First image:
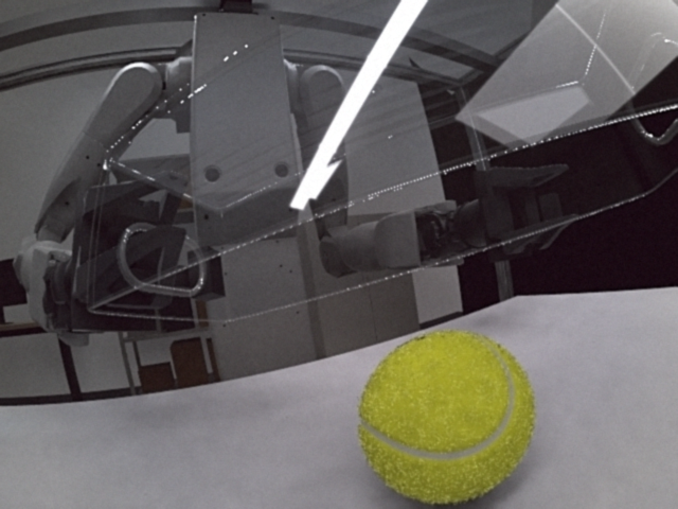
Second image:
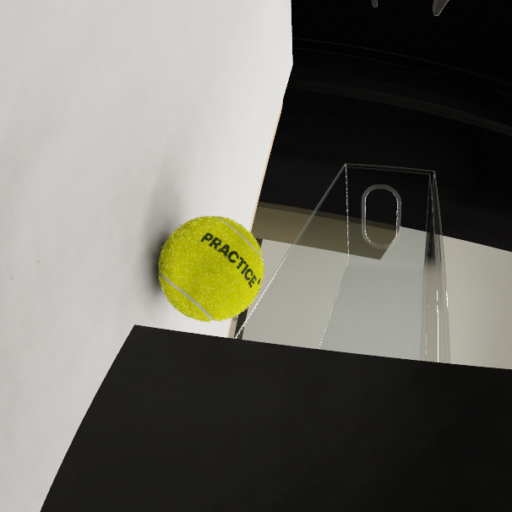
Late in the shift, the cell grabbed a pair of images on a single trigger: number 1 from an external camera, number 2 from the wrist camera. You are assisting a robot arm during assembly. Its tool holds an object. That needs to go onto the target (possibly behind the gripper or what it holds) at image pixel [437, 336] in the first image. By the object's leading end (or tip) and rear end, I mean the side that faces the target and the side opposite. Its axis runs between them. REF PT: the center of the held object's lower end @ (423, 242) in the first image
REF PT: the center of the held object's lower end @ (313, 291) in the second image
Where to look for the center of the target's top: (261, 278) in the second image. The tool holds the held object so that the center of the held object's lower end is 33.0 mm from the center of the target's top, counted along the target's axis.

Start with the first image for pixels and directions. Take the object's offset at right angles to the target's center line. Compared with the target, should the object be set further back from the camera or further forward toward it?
Further back
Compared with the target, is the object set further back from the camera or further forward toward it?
Further forward
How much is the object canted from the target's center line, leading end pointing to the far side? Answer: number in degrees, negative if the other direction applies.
-12.2
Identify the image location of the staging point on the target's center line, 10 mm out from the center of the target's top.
(433, 308)
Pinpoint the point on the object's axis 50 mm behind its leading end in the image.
(385, 124)
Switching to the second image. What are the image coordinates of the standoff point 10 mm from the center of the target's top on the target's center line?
(277, 280)
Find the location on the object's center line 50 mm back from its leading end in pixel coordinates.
(395, 298)
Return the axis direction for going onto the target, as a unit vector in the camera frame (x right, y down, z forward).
[-0.98, -0.18, 0.01]
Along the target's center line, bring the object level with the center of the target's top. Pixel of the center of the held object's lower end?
(261, 282)
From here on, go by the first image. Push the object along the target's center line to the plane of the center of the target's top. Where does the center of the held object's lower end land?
(437, 338)
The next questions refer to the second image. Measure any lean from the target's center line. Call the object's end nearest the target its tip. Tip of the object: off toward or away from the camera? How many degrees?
Away, 12.5°
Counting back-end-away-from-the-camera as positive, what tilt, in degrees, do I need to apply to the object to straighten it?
12.5 degrees
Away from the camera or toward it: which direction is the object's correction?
Toward the camera.
